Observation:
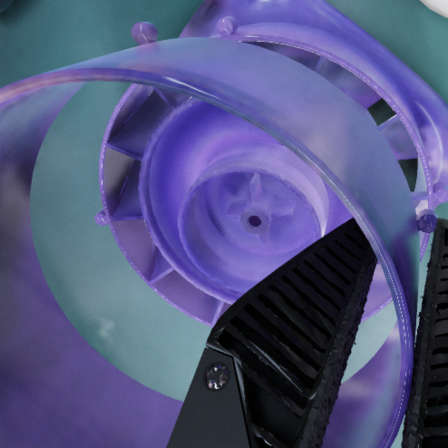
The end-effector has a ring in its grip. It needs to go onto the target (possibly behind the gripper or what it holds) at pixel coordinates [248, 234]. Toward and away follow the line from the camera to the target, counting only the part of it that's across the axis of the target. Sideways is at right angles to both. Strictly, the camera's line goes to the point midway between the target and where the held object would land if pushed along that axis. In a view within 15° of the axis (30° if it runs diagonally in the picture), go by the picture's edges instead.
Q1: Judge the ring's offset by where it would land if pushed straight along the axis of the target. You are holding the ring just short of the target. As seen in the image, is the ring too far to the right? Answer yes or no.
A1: No
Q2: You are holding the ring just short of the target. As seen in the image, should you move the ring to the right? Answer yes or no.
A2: Yes
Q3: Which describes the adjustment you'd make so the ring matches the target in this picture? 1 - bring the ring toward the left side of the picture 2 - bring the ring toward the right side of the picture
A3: 2
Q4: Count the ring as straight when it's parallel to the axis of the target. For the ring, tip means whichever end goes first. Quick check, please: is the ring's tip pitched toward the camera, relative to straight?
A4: No
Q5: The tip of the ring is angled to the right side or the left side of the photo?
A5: It is angled to the right side.
